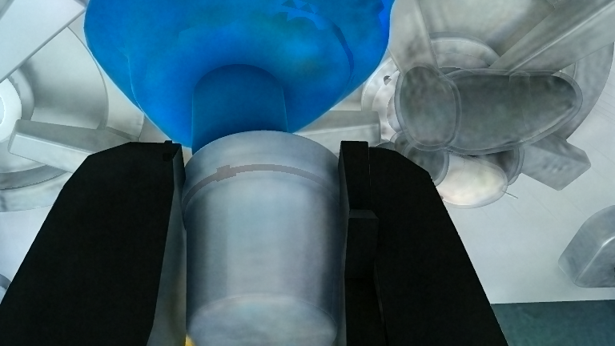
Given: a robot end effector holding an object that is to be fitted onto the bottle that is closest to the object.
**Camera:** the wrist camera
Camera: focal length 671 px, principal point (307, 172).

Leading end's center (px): (266, 186)
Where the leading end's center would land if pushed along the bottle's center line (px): (263, 144)
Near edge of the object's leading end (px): (263, 127)
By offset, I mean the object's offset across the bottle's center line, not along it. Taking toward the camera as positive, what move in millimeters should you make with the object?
-1.6 mm
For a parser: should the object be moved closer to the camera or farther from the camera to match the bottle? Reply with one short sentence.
It should be moved farther from the camera.
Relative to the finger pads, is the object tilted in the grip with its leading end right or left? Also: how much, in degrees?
1 degree left
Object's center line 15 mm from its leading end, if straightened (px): (272, 273)
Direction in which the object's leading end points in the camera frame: [-0.02, -0.76, 0.65]
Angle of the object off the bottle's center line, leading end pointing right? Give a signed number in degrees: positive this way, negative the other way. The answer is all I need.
4
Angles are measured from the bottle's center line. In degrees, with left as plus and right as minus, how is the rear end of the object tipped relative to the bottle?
+4°
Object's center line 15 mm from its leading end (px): (263, 274)
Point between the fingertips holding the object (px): (267, 185)
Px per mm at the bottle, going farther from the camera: 4.3
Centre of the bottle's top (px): (241, 152)
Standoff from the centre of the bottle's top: 8.5 mm
